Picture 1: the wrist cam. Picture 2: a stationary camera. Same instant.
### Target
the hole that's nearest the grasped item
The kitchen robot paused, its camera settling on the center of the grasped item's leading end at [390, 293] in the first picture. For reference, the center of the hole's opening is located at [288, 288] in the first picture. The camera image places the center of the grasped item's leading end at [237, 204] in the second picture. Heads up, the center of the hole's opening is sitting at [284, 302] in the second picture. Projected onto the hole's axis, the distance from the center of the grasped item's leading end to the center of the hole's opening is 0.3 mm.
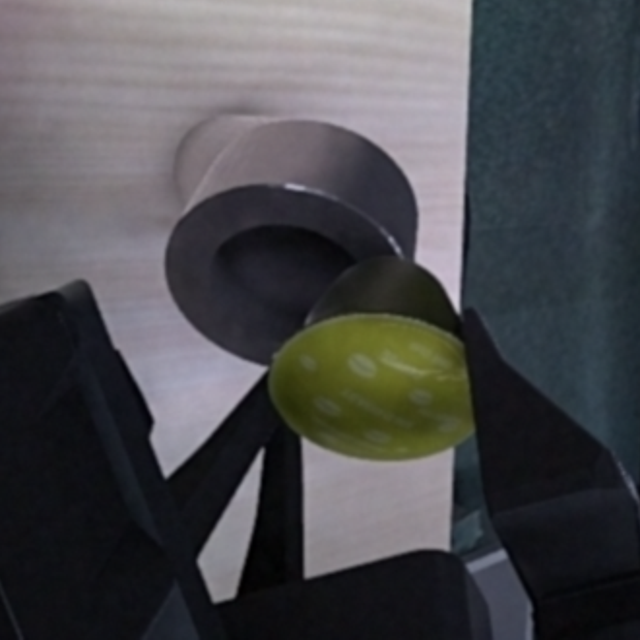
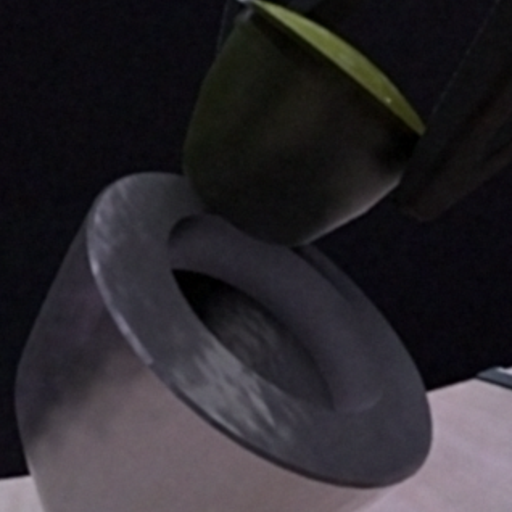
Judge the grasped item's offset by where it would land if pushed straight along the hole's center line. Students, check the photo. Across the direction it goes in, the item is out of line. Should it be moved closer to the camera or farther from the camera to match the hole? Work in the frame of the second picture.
Closer

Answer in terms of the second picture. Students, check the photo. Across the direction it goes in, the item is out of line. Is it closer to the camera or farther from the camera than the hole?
Farther

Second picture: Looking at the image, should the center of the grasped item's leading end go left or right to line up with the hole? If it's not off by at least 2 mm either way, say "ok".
right

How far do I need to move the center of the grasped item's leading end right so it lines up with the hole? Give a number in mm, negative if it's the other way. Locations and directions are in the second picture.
18.4
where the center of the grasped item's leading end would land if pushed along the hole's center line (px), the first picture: [391, 292]
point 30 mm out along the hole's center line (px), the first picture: [261, 370]
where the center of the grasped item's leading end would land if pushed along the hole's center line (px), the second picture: [237, 206]

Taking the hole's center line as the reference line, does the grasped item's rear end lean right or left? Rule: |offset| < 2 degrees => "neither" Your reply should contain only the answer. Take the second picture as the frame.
neither
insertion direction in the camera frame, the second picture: [-0.64, 0.69, 0.34]

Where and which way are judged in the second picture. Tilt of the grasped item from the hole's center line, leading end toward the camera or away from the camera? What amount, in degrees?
toward, 1 degree

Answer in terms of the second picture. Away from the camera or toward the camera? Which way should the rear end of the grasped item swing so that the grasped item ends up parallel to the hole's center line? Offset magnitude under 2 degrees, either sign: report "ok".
ok
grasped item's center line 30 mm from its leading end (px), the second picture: [329, 92]
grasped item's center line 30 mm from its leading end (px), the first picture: [381, 378]
